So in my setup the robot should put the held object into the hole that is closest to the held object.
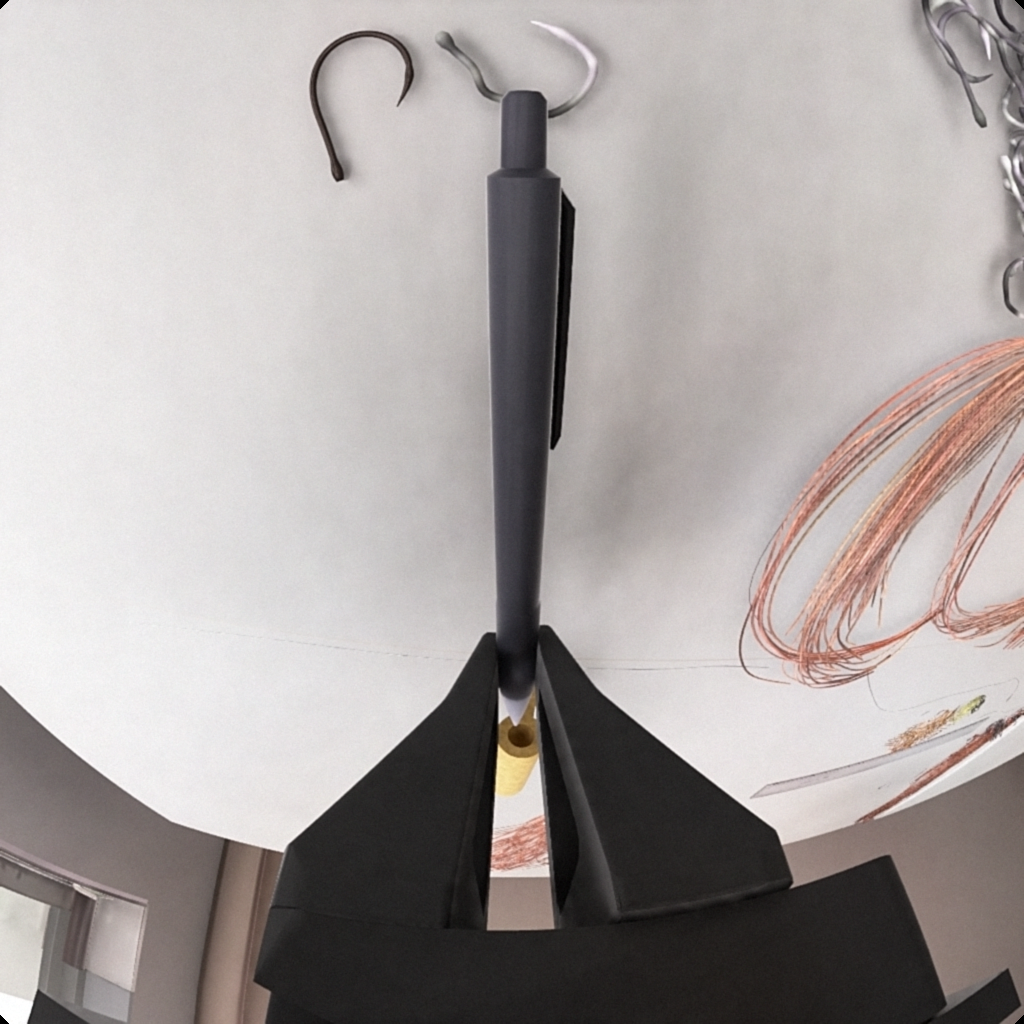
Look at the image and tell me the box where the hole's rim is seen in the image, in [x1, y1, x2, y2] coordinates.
[507, 723, 534, 747]
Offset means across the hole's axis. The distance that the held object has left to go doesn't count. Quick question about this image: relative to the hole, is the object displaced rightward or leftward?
It's displaced leftward.
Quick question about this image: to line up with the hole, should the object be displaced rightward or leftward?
It should be displaced rightward.
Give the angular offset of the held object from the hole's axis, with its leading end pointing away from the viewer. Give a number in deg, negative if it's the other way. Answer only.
3
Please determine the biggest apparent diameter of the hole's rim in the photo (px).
27 px
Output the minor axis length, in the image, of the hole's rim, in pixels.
24 px
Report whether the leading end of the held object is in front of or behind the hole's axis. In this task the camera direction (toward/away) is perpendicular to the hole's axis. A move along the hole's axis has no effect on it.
in front
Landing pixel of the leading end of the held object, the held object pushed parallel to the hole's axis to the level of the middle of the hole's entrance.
[511, 736]
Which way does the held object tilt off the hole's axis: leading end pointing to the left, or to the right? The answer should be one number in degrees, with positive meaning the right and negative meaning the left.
6
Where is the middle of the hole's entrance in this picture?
[521, 735]
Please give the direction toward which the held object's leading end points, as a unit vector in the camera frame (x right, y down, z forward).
[-0.01, 0.75, 0.67]
